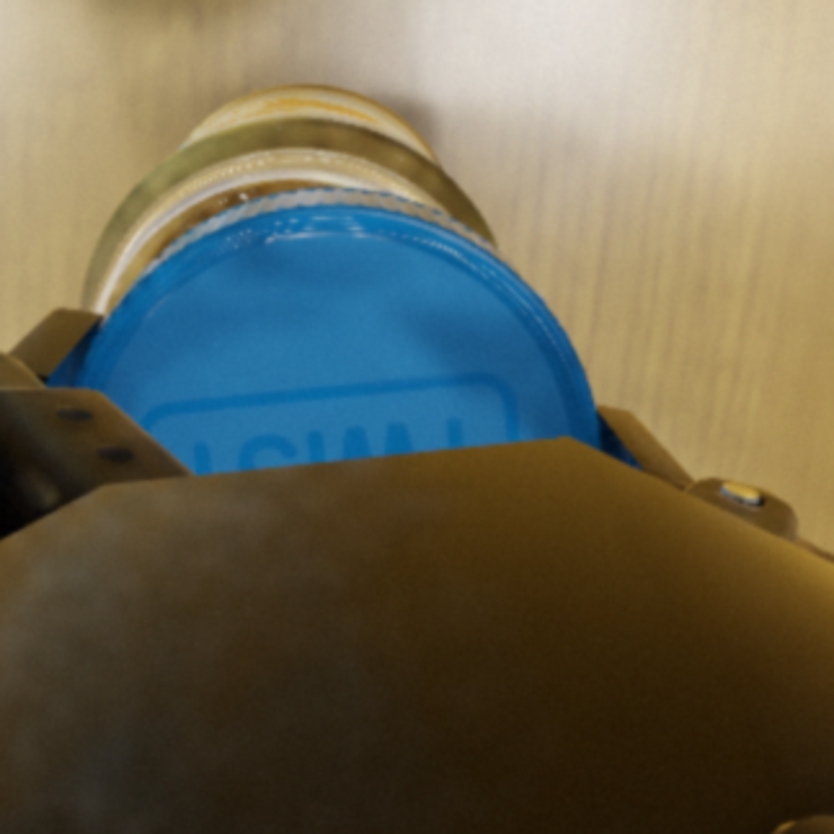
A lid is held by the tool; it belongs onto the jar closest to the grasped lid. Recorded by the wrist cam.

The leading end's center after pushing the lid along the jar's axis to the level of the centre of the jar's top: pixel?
[330, 412]
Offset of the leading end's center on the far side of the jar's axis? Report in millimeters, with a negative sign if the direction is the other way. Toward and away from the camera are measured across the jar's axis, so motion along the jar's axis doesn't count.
5.7
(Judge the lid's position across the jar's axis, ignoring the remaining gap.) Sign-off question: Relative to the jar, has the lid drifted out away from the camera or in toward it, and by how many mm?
Out away from the camera, 5.7 mm
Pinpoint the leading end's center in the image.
[331, 434]
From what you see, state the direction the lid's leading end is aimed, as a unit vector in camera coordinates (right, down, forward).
[-0.04, -0.13, 0.99]
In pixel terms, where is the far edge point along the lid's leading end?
[324, 669]
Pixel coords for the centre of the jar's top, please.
[295, 376]
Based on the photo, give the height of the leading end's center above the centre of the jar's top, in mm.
9.7
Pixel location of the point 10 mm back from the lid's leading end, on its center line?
[331, 455]
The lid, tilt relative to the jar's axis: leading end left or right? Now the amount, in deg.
0 degrees
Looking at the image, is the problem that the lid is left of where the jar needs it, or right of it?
It's right of it.
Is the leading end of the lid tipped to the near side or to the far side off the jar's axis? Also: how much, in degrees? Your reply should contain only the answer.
4 degrees to the far side
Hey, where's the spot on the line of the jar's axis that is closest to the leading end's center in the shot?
[293, 396]
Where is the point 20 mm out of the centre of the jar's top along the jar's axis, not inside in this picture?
[292, 420]
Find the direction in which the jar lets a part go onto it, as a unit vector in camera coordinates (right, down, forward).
[-0.04, -0.19, 0.98]
